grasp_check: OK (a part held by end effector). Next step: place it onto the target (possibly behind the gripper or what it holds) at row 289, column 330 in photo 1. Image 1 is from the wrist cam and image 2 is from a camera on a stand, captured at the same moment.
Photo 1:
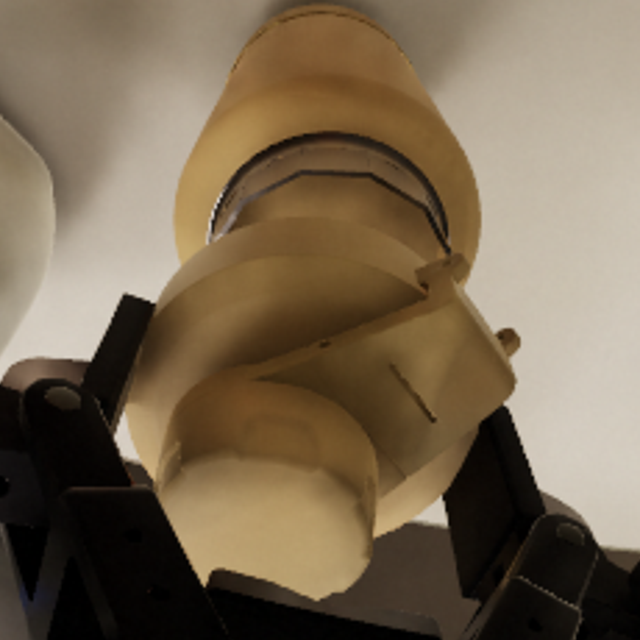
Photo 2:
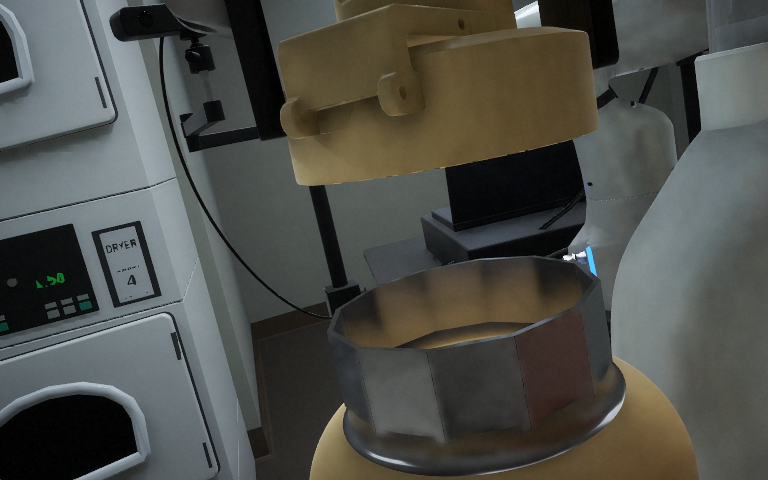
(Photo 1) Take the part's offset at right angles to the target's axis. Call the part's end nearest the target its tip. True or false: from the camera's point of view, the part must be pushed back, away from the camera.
False
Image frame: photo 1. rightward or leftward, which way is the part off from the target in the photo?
leftward
